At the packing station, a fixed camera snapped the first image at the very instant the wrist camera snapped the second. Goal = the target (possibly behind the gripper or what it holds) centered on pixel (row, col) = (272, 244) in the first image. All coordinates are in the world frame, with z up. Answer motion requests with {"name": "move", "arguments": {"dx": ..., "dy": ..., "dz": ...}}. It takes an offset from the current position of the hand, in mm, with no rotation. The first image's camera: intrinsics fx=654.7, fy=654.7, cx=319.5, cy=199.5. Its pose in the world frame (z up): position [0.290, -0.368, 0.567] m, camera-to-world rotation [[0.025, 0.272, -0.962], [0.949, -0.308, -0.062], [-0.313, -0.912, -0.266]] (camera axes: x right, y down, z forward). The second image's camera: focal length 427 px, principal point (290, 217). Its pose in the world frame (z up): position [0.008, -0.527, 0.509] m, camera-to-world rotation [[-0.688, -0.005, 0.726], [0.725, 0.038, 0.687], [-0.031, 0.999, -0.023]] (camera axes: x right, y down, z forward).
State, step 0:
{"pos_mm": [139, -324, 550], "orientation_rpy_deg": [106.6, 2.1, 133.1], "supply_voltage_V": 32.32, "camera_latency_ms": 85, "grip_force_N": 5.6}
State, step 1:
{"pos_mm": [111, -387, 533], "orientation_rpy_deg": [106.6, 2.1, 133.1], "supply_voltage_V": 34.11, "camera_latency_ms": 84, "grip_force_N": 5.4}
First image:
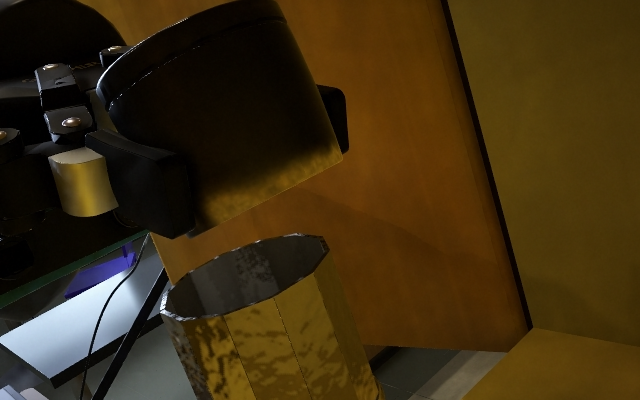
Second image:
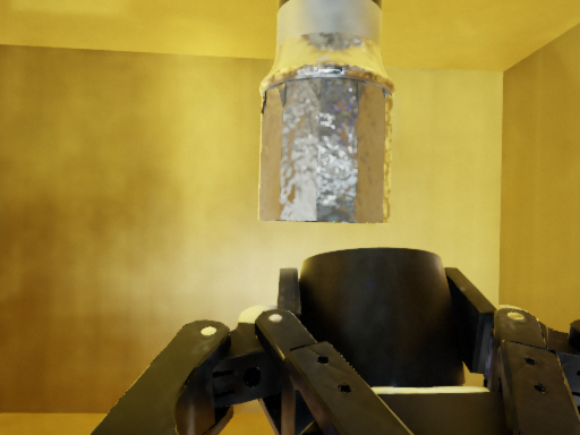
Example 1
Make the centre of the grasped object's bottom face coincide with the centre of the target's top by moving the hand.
{"name": "move", "arguments": {"dx": 15, "dy": -11, "dz": -14}}
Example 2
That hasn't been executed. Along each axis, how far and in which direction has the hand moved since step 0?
[-28, -63, -17]
